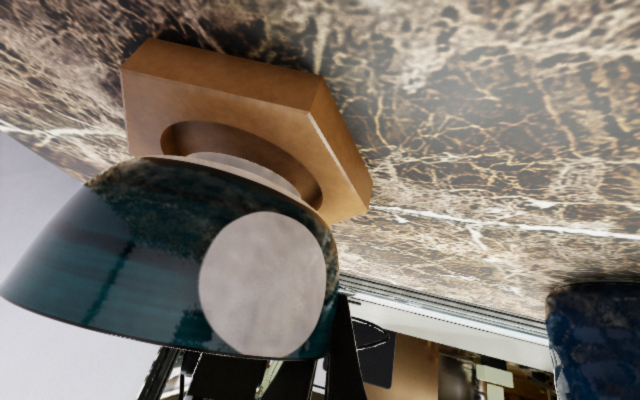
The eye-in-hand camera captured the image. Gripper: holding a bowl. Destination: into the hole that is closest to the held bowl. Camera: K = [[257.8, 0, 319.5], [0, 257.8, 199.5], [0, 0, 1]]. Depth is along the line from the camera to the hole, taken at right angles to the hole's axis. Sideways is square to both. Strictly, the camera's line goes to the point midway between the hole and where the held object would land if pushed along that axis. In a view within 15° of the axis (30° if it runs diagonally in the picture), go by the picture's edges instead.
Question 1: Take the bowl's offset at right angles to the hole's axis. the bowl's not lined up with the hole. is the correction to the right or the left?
to the left

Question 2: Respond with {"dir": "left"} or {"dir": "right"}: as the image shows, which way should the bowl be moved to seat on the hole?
{"dir": "left"}

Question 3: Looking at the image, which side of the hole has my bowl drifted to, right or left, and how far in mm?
Right, 0.8 mm

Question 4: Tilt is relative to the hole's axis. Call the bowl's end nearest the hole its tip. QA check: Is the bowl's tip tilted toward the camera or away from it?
The tip is tilted 5° toward the camera.

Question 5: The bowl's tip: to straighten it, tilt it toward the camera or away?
Away, by 5°.

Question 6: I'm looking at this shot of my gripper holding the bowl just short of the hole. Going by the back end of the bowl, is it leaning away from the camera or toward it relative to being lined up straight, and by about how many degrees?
Away from the camera, 5°

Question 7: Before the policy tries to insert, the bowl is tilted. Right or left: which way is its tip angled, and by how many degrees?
Left, 3 degrees

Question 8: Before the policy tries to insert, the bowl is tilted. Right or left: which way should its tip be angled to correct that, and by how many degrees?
Right, 3 degrees

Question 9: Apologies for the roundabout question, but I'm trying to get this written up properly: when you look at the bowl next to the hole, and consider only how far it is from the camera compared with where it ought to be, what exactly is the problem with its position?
It's too close to the camera

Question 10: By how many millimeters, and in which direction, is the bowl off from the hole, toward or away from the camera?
4.9 mm toward the camera

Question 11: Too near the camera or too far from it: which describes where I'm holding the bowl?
Too near the camera.
